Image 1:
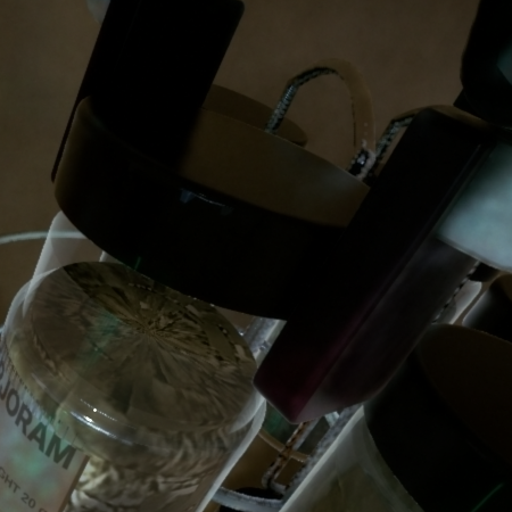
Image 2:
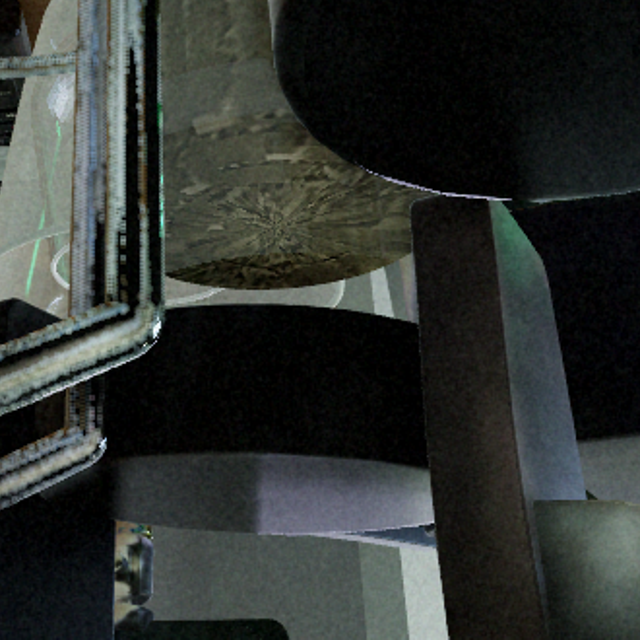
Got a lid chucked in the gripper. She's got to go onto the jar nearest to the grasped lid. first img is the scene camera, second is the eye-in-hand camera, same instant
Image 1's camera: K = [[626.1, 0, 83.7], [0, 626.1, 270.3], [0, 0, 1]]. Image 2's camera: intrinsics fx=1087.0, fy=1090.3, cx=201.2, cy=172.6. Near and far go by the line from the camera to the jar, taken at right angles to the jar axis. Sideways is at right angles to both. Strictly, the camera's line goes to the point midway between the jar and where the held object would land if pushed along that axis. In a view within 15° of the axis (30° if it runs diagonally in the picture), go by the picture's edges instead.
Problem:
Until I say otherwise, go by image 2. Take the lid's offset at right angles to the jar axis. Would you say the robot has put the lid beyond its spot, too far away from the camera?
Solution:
No

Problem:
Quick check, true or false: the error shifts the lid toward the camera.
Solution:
True

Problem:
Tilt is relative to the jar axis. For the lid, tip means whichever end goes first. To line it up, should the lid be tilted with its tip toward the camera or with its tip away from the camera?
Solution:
Tilt it 2° with its tip away from the camera.

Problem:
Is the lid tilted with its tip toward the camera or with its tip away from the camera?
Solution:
It's tilted 2° with its tip toward the camera.

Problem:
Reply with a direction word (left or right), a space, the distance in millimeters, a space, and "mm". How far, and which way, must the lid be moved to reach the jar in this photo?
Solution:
right 3 mm

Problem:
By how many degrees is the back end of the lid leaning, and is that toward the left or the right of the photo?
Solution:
3°, toward the left.

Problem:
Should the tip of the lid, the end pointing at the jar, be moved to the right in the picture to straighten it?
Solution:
No
